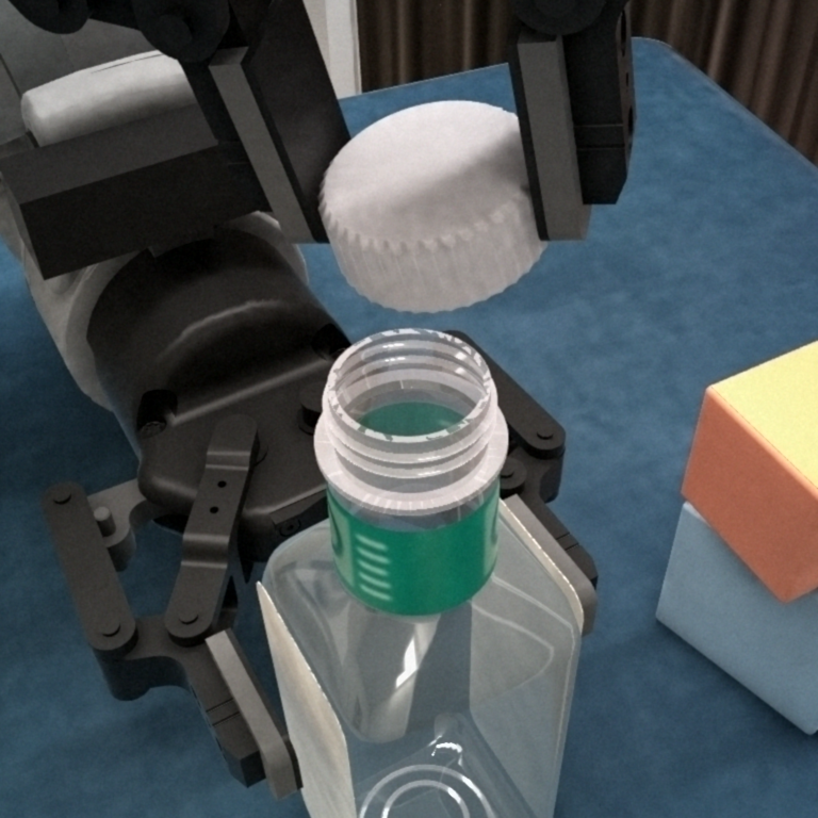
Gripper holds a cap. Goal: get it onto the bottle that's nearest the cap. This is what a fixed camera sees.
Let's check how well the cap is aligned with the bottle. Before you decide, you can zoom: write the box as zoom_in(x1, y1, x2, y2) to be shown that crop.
zoom_in(160, 110, 560, 510)
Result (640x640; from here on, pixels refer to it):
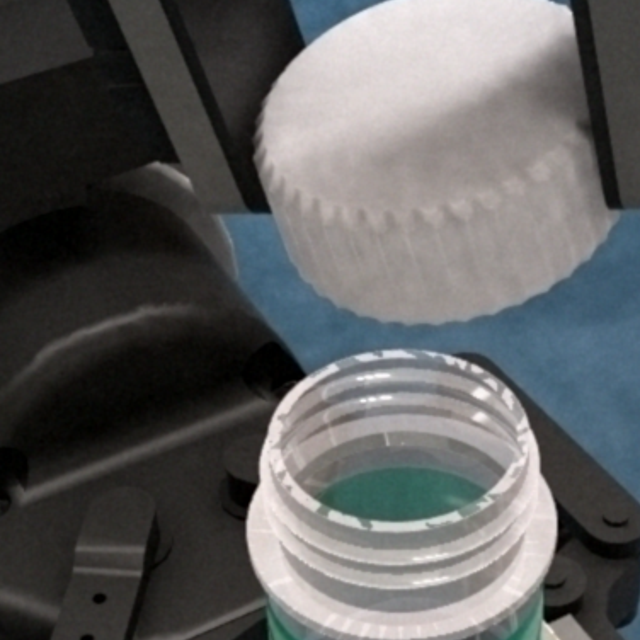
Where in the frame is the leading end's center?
[455, 197]
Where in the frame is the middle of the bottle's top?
[398, 435]
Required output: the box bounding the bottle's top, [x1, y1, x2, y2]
[267, 349, 531, 531]
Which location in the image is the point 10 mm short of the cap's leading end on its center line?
[434, 123]
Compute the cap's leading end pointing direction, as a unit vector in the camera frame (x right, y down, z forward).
[0.23, 0.61, 0.76]
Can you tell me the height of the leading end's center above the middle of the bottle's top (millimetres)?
30 mm
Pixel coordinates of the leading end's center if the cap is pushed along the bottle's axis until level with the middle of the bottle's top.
[455, 408]
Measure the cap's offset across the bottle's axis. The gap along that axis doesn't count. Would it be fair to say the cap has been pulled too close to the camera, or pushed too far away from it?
pushed
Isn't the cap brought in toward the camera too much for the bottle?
No
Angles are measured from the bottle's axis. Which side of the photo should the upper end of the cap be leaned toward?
The right.
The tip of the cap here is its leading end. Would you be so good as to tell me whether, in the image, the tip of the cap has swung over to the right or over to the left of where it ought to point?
It has swung 12° over to the right.
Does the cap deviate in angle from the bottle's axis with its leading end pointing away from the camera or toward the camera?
away
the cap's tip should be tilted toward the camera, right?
yes
